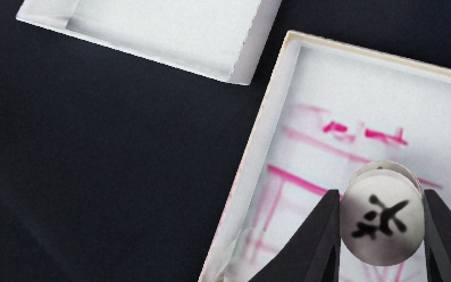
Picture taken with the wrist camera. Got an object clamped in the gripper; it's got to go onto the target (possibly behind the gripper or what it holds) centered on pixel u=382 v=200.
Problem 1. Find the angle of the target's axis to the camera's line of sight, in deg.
5

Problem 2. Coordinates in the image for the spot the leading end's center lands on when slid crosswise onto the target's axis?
(382, 202)

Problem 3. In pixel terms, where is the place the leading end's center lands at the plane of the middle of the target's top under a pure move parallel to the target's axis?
(382, 208)

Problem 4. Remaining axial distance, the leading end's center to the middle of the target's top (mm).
Hard to tell when looking along the axis: about 3 to 16 mm. A side view would settle it.

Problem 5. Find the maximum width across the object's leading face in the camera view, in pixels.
85

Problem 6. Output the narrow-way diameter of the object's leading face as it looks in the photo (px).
81

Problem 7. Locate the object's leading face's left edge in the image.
(341, 210)

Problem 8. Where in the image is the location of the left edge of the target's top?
(344, 200)

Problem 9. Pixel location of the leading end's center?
(382, 210)

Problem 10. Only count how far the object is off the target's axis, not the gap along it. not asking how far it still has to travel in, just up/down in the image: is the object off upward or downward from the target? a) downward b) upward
a

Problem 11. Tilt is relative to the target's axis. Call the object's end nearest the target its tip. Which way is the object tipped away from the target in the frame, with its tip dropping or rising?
rising

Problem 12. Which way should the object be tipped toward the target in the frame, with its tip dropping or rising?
dropping

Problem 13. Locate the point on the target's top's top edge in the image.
(382, 160)

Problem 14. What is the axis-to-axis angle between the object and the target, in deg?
10
